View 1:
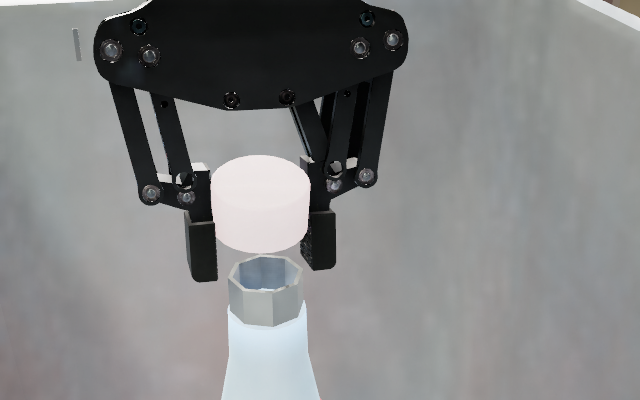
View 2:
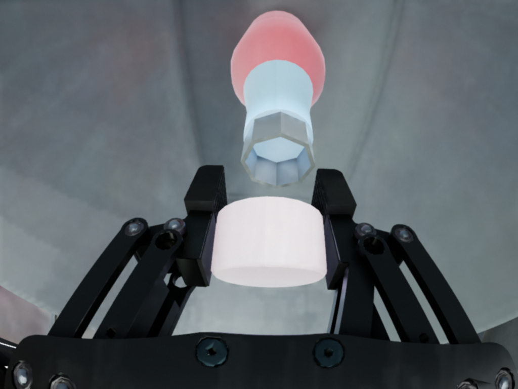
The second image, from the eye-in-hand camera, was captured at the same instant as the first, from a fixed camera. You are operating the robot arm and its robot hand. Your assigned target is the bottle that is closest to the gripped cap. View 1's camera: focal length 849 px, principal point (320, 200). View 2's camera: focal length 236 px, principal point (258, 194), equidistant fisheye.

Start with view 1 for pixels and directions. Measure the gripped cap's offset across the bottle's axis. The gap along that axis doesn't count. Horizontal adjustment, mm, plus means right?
1.4 mm
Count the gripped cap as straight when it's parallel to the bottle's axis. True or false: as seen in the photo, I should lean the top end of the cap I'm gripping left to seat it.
True
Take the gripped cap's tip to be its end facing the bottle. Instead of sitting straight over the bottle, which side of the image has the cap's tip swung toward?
Left
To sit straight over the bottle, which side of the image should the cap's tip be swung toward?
Right
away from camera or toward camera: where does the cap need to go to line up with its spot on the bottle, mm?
away from camera, 4.2 mm
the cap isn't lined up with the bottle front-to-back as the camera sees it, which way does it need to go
back, away from the camera
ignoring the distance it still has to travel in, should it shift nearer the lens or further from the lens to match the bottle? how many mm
further from the lens, 4.2 mm
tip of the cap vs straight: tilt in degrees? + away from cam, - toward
+8.6°
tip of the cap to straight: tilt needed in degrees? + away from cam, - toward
-8.6°
